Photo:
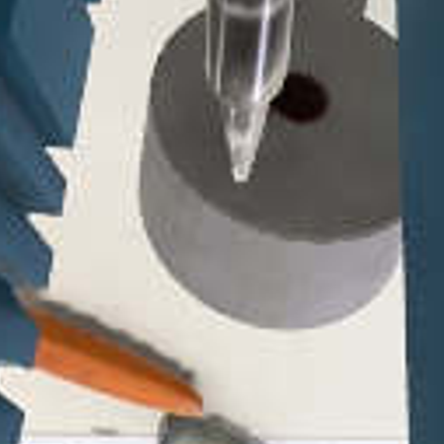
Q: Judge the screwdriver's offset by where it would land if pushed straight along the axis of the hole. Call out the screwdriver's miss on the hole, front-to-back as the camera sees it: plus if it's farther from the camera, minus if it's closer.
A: -17 mm

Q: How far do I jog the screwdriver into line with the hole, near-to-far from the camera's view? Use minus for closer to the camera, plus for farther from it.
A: +17 mm

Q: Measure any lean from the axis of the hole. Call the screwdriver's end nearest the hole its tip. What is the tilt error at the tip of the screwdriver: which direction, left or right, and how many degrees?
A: Right, 6°

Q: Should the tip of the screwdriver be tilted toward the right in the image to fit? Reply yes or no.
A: no

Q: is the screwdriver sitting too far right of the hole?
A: no

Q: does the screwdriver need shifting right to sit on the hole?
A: yes

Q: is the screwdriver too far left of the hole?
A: yes

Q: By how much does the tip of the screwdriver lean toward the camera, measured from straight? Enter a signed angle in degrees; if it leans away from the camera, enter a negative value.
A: -2°
